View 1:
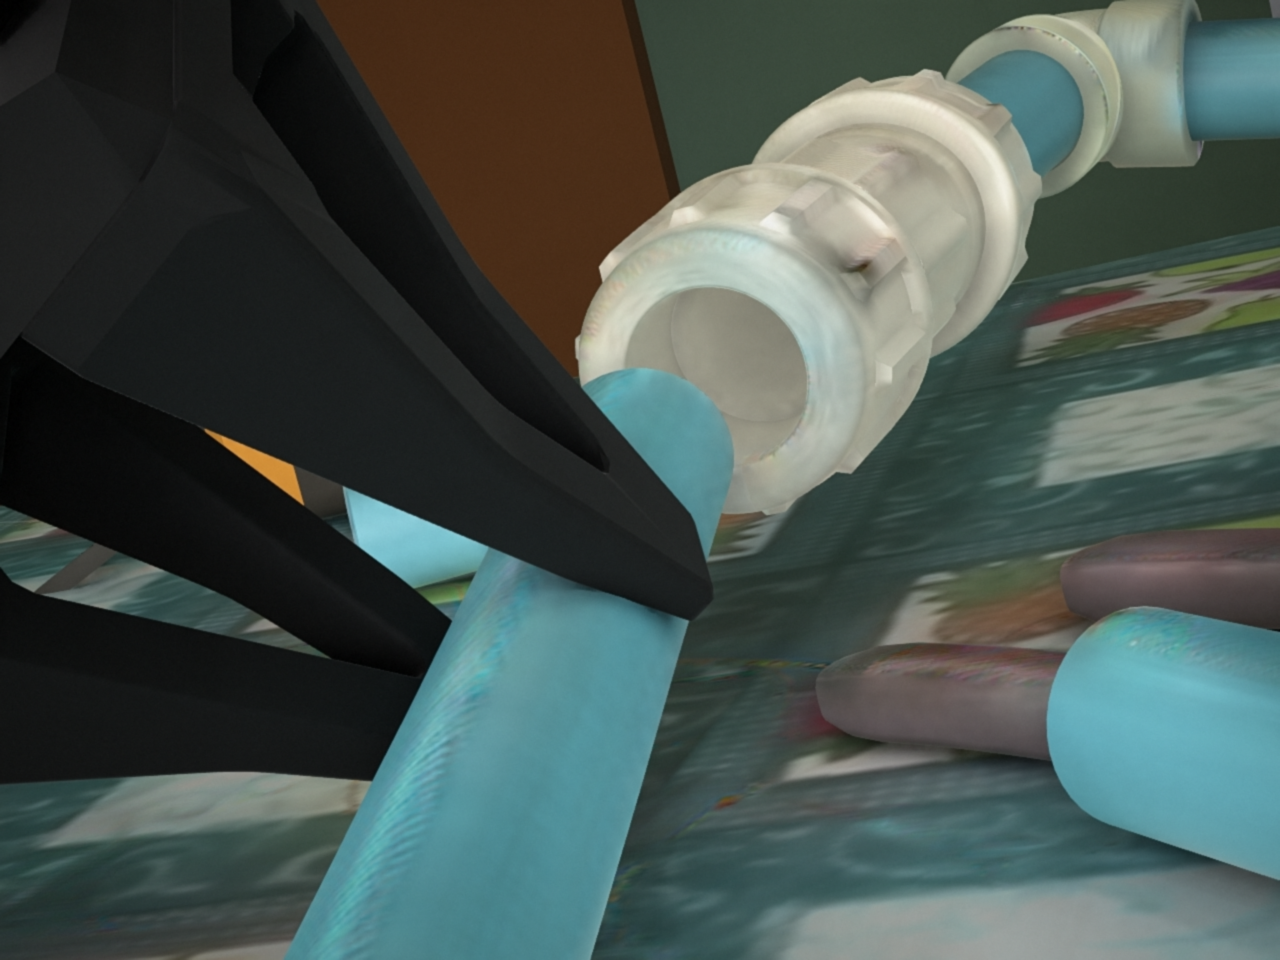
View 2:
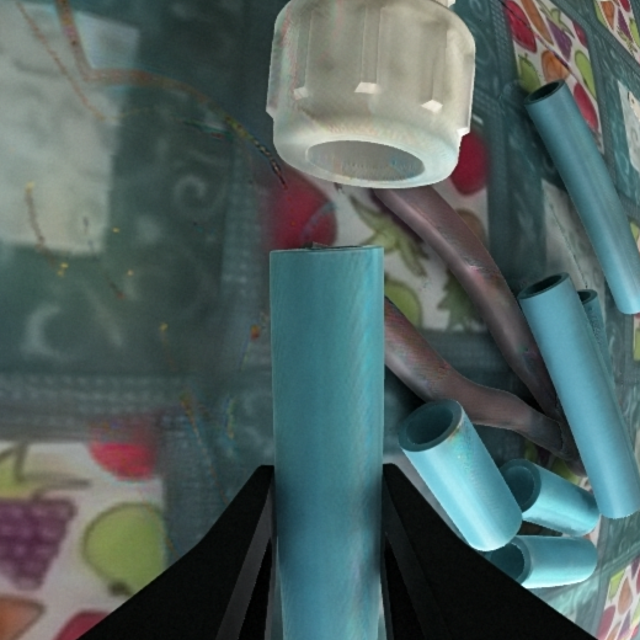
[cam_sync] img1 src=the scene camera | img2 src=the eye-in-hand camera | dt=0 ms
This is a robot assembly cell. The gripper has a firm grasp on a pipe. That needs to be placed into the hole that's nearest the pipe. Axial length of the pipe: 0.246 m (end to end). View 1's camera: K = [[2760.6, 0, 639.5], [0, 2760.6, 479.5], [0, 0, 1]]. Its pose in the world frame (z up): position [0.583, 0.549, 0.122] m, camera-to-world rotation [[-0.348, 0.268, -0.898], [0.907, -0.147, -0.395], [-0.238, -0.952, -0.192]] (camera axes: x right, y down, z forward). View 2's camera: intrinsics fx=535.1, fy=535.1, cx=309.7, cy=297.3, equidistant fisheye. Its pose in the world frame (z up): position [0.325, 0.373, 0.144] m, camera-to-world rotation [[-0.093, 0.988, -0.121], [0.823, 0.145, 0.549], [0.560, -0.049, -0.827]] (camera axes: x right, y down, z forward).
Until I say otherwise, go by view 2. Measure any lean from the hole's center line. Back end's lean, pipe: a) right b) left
a
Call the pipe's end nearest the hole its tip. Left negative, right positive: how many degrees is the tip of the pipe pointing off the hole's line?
-7°
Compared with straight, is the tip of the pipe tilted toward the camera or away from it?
The tip is tilted 10° toward the camera.
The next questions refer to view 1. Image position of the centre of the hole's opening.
x=714, y=378
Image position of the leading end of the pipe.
x=641, y=454
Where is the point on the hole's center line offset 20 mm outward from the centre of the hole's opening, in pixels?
x=658, y=429
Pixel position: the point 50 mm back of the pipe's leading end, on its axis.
x=574, y=625
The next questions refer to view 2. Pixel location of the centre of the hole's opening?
x=364, y=163
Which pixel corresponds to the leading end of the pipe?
x=326, y=245
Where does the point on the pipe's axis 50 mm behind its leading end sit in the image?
x=328, y=498
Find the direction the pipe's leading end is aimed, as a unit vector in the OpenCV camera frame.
[-0.01, -1.00, -0.08]
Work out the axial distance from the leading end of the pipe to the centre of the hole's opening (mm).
16.5 mm
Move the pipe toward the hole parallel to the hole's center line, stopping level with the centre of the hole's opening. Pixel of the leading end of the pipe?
x=336, y=160
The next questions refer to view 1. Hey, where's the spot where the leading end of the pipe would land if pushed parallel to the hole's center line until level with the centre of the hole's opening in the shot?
x=688, y=410
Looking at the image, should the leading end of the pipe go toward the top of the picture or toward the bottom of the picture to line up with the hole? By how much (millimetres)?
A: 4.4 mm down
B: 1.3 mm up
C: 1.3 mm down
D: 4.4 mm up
D
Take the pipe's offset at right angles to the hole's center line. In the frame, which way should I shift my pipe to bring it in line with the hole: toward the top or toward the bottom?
top
